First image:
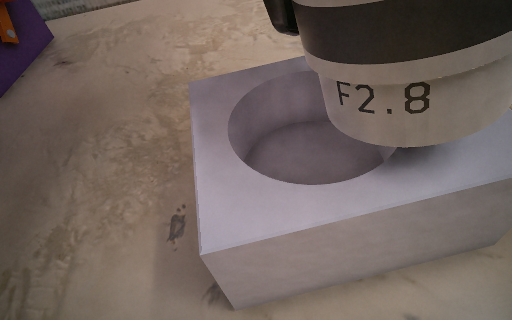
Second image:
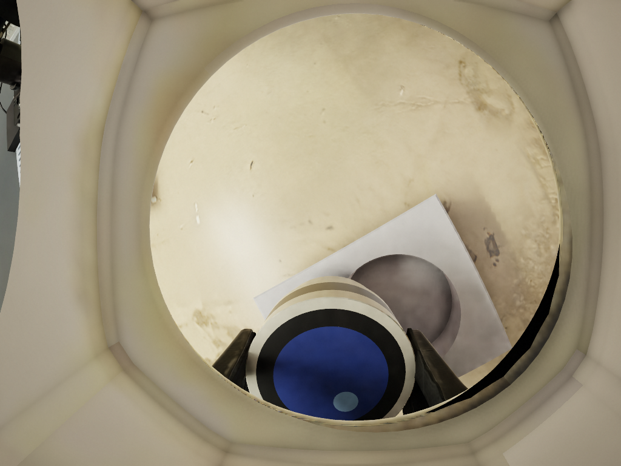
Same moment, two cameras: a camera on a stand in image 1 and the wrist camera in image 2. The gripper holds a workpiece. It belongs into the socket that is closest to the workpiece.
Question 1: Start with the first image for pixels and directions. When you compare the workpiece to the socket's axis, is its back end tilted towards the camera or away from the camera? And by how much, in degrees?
Away, 2°
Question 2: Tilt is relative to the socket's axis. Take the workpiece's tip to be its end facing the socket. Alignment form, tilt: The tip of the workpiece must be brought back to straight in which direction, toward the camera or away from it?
The tip must be brought back 2° away from the camera.
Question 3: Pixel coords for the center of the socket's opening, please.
(310, 117)
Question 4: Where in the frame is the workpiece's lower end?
(408, 93)
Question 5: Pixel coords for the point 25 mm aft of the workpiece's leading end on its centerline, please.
(407, 8)
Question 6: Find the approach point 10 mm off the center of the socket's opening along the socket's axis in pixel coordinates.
(310, 93)
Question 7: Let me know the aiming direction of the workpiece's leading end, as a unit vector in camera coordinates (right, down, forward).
[0.33, 0.71, 0.62]
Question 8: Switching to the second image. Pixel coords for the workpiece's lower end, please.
(330, 329)
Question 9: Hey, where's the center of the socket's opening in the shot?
(397, 318)
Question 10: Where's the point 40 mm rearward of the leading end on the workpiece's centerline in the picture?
(330, 370)
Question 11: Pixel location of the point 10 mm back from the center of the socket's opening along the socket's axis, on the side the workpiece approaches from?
(396, 325)
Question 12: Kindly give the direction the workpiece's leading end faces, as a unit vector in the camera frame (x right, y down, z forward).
[0.06, -0.05, 1.00]
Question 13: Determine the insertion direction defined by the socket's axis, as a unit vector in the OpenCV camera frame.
[0.28, -0.02, 0.96]
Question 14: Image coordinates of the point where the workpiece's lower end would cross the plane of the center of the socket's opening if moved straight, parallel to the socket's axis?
(335, 322)
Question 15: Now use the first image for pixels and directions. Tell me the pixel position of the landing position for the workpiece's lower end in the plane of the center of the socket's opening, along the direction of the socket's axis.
(400, 119)
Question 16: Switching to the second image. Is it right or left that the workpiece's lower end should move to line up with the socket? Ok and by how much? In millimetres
Right, 26.4 mm
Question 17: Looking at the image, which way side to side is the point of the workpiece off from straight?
Left
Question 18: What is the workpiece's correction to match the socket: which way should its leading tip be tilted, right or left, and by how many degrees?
Right, 13 degrees
